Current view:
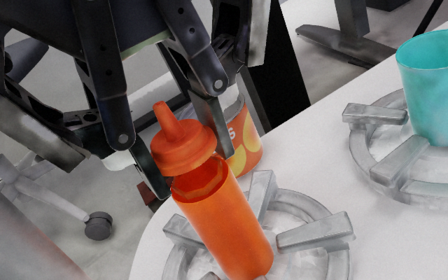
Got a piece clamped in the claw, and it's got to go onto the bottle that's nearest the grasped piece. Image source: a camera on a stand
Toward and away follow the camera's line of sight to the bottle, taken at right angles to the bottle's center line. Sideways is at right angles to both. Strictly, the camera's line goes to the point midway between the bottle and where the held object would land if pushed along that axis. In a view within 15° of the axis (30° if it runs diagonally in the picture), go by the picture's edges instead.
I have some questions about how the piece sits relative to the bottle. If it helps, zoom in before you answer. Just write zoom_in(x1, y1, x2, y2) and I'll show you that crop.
zoom_in(120, 60, 270, 210)
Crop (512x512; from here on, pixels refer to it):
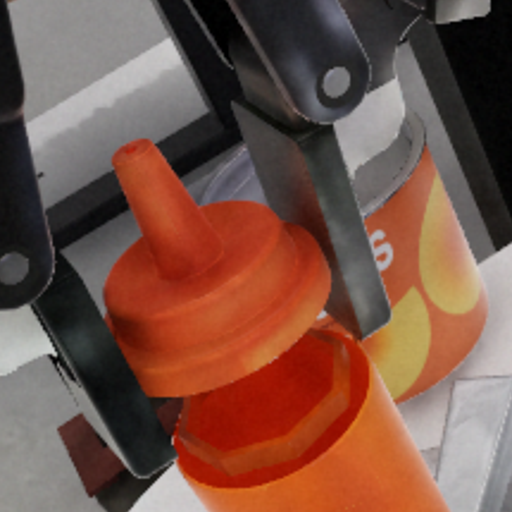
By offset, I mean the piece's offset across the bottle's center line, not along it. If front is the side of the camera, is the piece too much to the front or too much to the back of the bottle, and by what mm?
Too much to the front, 3 mm.
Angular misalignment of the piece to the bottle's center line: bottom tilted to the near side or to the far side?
Near side
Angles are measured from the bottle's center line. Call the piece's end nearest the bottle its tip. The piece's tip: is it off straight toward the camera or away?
Toward, by 3.8°.
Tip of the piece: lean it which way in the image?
Right
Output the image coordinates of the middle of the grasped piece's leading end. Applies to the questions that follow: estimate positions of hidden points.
(222, 318)
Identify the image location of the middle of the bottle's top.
(260, 387)
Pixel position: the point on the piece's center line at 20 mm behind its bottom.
(166, 207)
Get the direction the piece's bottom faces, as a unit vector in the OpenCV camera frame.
[0.34, 0.80, 0.50]
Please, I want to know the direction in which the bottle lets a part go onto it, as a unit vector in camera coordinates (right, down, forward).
[0.36, 0.74, 0.56]
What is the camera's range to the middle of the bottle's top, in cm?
20.5 cm
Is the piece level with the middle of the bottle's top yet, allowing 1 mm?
No
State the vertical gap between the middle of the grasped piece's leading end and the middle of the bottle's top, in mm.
17
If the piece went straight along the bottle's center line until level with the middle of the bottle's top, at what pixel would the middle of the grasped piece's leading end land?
(268, 398)
